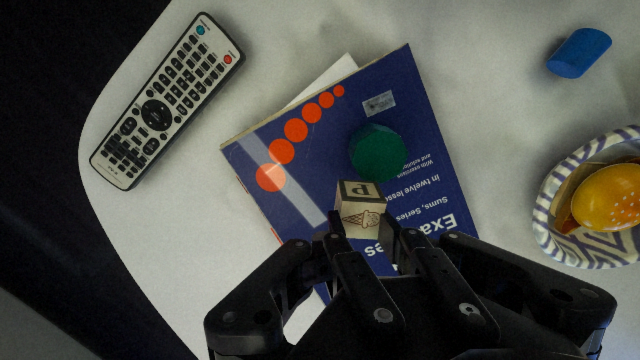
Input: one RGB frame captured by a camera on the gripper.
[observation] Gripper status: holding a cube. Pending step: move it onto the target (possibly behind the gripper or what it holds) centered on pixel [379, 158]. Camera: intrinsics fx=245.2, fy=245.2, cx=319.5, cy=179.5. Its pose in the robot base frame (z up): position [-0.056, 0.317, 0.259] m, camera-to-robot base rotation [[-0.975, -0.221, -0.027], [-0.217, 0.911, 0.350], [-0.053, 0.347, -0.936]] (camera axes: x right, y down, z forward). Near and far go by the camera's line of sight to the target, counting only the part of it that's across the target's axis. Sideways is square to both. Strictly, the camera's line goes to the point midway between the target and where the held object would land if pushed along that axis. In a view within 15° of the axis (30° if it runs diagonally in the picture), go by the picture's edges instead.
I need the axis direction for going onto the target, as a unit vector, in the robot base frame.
[0.00, 0.00, -1.00]
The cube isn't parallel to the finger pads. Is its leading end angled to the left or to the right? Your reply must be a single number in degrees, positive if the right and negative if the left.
2
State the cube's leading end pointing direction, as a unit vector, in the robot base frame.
[0.10, -0.10, -0.99]
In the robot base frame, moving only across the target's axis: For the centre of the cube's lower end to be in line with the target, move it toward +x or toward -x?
-x
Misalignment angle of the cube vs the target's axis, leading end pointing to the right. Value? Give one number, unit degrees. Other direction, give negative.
-1
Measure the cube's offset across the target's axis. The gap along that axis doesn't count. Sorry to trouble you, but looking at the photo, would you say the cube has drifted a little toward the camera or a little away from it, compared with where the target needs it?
away
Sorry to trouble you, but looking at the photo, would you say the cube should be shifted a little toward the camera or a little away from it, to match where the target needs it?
toward
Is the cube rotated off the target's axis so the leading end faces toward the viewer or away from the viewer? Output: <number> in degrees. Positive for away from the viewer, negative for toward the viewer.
-8
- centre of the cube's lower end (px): (354, 197)
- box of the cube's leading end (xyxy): [333, 178, 377, 215]
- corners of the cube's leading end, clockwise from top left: (338, 178), (377, 181), (369, 215), (333, 213)
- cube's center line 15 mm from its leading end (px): (357, 208)
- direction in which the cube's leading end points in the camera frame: [-0.02, -0.45, 0.89]
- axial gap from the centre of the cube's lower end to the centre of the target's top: 3.0 mm
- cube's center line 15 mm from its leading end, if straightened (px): (356, 206)
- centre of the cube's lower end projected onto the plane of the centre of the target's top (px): (354, 196)
